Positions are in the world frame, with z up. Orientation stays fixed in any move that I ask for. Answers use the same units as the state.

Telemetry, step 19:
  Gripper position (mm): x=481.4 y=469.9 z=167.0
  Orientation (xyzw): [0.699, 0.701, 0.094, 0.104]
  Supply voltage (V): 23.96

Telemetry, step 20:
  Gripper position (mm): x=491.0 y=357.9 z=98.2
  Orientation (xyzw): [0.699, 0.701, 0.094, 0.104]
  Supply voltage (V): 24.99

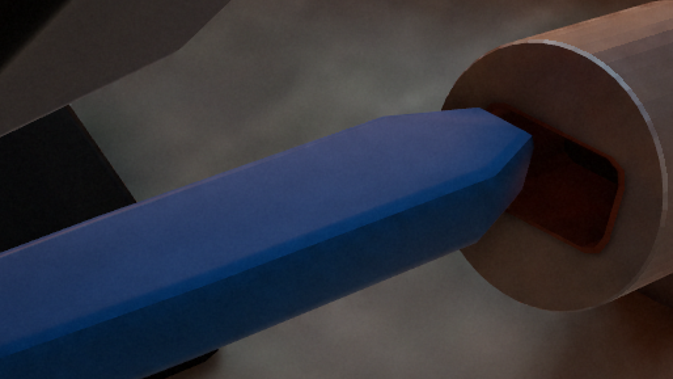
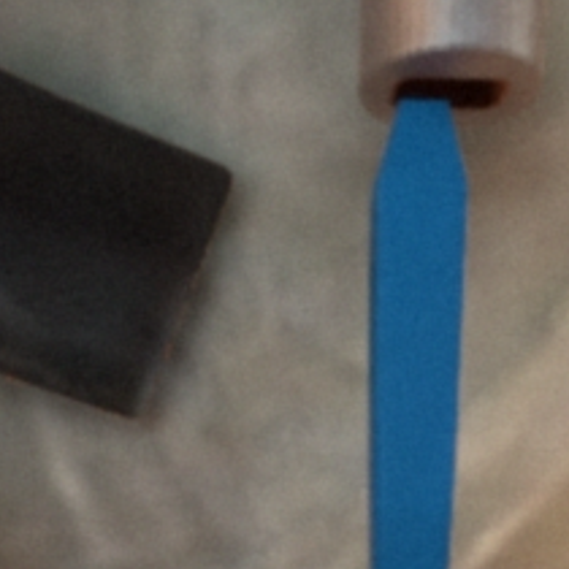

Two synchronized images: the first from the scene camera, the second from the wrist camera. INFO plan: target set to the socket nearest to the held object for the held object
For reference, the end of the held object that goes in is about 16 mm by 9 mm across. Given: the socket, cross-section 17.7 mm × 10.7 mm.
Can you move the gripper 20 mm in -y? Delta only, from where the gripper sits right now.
x=0.0 y=-20.0 z=0.0
